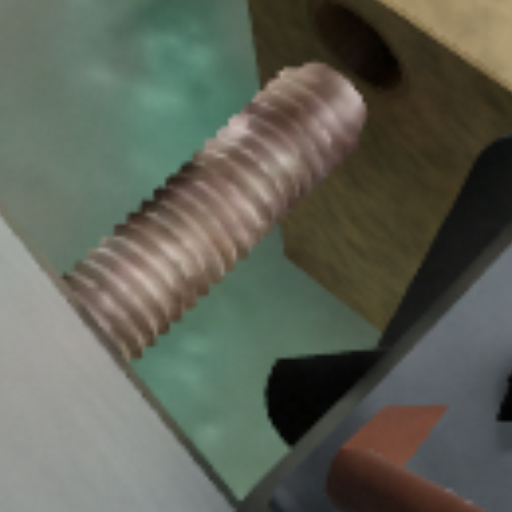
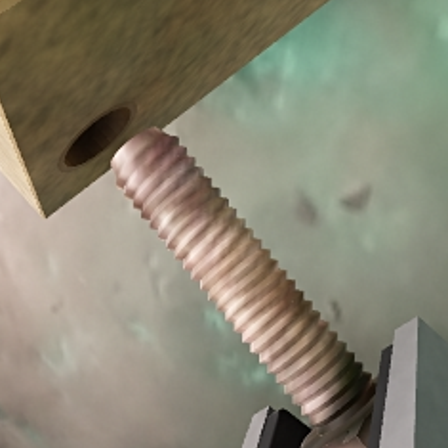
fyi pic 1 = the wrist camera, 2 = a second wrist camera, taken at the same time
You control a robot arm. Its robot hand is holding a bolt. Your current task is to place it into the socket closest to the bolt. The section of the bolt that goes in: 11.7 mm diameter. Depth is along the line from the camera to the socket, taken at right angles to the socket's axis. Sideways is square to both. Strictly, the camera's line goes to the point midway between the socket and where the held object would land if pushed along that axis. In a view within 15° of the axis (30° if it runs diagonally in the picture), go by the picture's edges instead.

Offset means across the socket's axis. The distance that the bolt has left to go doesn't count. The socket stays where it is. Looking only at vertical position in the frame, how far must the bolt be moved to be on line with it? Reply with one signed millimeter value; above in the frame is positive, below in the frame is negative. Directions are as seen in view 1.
+2 mm

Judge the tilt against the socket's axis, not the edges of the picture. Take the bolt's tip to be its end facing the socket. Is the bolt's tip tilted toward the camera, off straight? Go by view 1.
No.

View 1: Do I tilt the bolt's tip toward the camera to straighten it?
Yes.

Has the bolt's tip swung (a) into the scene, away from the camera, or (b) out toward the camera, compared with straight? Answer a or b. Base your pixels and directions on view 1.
a

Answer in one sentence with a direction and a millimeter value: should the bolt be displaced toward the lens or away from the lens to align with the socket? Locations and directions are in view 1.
It should be displaced 2 mm toward the lens.

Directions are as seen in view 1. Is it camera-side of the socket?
No.

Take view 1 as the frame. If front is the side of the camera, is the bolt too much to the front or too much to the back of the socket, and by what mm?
Too much to the back, 2 mm.
